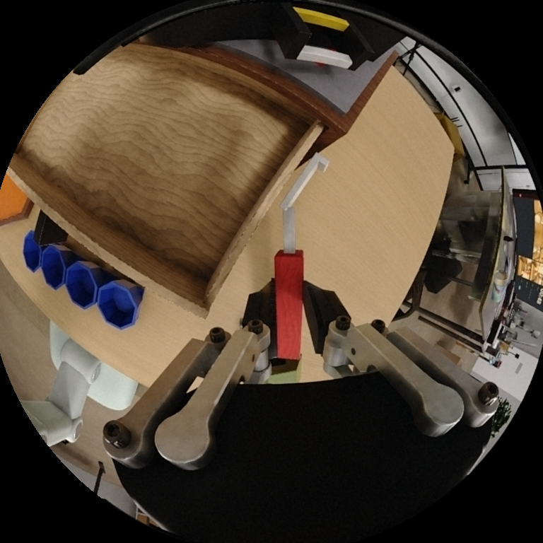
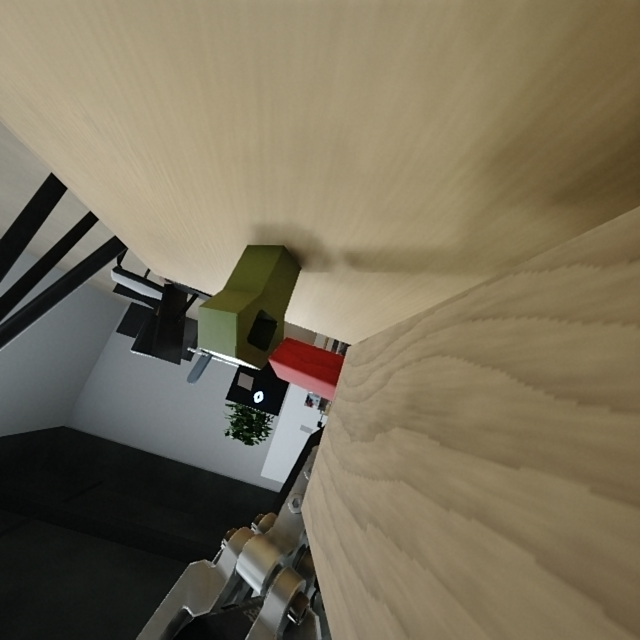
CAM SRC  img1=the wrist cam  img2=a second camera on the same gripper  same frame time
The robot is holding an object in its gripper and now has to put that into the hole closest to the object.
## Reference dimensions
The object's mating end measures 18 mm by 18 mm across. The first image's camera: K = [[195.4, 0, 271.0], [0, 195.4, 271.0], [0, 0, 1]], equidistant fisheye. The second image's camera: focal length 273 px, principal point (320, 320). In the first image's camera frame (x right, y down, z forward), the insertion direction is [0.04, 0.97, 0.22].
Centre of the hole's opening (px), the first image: (276, 358)
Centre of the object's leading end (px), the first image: (289, 352)
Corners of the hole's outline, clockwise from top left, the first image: (263, 353), (284, 350), (290, 363), (267, 367)
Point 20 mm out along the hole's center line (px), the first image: (275, 339)
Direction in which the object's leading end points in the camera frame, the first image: [0.04, 0.95, 0.32]
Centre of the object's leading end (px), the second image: (281, 356)
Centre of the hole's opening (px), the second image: (263, 331)
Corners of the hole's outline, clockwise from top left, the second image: (260, 307), (278, 322), (266, 353), (245, 341)
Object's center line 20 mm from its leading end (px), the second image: (309, 367)
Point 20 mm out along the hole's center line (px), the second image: (291, 337)
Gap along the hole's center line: 11.9 mm
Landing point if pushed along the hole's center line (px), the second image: (265, 352)
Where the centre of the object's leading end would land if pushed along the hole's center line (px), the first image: (289, 363)
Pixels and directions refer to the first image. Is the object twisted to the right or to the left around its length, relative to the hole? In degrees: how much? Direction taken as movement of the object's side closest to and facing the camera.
22° left
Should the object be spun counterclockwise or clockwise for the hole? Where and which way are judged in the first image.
Counterclockwise
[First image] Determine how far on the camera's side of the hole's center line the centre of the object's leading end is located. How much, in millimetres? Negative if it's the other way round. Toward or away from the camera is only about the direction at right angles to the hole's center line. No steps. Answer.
7.5
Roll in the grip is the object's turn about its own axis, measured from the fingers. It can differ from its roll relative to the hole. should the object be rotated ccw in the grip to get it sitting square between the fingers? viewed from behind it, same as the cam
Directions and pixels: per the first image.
yes
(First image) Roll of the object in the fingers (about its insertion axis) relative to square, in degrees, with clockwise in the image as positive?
10°
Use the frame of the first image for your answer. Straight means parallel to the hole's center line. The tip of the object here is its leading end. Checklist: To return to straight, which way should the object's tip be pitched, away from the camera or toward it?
The tip should be pitched 6° toward the camera.
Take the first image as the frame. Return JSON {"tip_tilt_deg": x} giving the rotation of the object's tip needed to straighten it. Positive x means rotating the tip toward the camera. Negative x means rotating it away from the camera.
{"tip_tilt_deg": 6}
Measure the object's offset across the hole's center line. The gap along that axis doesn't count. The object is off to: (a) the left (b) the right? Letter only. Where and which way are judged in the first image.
b
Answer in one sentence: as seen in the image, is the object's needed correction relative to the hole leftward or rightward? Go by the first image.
Its needed correction is leftward.
